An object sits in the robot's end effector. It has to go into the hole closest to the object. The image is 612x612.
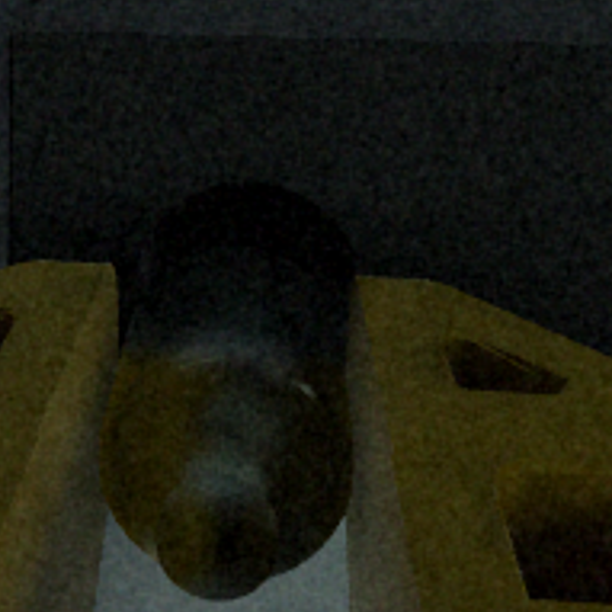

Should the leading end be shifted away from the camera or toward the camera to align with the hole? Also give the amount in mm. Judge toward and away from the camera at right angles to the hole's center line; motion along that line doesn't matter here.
3 mm toward
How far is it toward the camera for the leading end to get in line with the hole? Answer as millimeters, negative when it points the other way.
3
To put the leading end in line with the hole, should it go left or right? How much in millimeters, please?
0 mm
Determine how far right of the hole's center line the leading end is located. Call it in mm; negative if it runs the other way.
0
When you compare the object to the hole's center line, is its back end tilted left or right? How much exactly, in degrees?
1° left
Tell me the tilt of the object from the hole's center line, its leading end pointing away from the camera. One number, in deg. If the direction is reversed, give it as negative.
-5
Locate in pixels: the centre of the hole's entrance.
(248, 293)
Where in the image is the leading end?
(238, 347)
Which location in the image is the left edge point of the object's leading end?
(128, 335)
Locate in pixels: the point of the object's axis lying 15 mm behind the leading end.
(224, 470)
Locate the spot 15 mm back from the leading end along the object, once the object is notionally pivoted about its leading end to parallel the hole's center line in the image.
(229, 449)
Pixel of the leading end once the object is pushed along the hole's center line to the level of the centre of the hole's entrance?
(240, 330)
